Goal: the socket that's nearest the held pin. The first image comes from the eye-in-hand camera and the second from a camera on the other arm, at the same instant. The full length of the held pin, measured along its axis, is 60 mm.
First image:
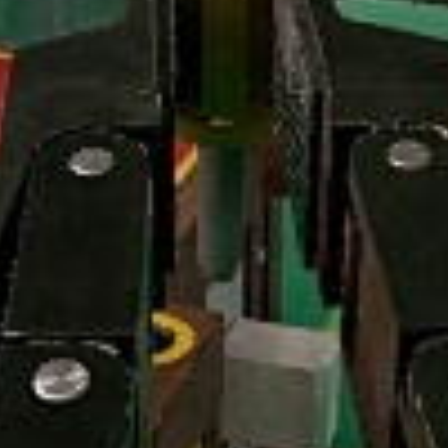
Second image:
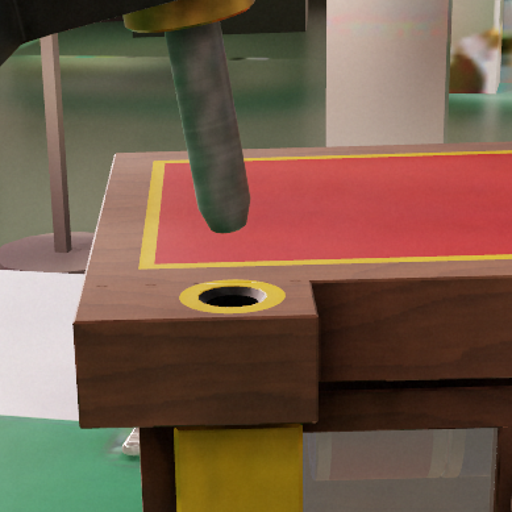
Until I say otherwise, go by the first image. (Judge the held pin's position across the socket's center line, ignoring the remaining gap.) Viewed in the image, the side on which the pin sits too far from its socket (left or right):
Right

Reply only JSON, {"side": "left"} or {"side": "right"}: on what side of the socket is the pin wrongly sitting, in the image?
{"side": "right"}

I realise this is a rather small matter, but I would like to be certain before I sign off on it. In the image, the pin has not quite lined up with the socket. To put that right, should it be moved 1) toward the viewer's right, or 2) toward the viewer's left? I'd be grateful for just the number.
2

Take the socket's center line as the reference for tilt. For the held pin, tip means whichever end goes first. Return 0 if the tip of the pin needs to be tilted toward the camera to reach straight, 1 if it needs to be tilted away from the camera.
0

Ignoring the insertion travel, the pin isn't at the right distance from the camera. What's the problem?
It's too close to the camera.

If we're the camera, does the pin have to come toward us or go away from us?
away from us
